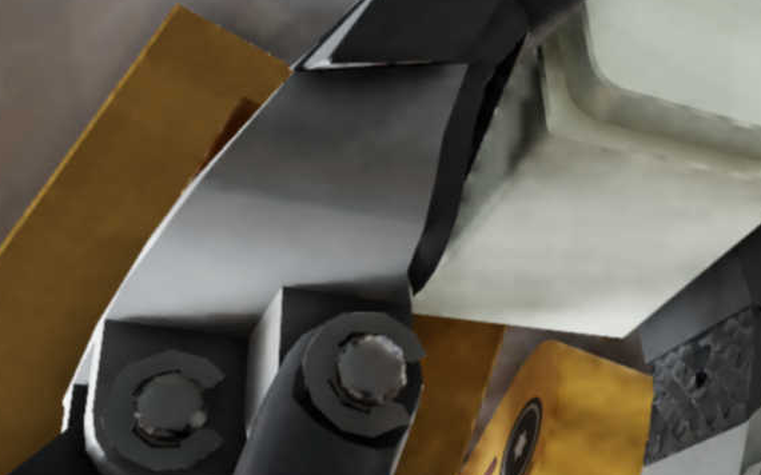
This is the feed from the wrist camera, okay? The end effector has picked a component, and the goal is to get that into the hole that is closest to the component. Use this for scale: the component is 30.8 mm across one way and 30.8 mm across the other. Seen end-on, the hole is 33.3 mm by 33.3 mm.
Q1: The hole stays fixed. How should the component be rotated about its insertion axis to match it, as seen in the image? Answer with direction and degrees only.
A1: clockwise 20.1 degrees
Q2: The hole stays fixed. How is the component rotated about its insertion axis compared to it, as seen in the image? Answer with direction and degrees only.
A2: counterclockwise 20.1 degrees
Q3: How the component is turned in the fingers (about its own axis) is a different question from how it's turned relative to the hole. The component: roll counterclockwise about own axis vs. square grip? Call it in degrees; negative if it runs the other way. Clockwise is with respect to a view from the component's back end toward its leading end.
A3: 8.8
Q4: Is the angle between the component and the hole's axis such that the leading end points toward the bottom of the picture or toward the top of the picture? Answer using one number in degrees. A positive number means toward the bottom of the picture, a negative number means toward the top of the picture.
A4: 7.8
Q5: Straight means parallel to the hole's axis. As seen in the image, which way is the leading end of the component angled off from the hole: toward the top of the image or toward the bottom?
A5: bottom
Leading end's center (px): [507, 219]
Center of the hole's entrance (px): [303, 249]
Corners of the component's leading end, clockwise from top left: [390, 99], [592, 146], [625, 339], [396, 312]
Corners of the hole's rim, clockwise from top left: [241, 94], [453, 207], [370, 415], [114, 301]
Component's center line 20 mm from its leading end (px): [583, 132]
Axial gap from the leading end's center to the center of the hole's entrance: 18.6 mm
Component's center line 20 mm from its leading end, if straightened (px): [585, 151]
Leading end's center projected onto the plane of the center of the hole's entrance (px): [448, 269]
